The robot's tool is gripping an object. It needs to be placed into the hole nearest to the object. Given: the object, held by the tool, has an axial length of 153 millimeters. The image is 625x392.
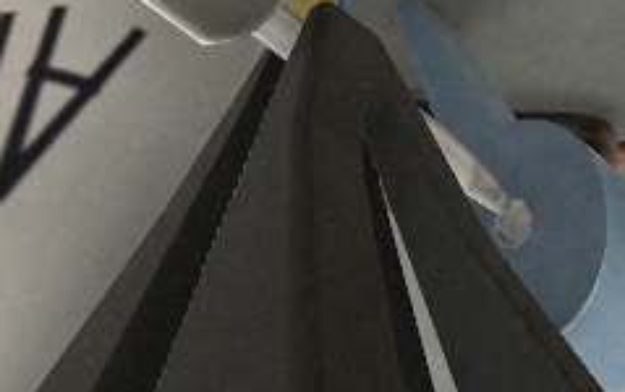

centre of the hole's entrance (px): (512,222)
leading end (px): (504,205)
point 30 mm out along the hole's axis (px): (405,145)
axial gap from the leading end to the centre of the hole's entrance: 3.6 mm
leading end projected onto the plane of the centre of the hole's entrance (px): (516,214)
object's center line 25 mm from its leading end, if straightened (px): (415,140)
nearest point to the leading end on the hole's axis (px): (500,213)

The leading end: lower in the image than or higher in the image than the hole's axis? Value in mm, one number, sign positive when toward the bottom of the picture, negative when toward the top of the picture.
-1.6

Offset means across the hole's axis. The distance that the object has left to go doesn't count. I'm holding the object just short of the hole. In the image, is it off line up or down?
up
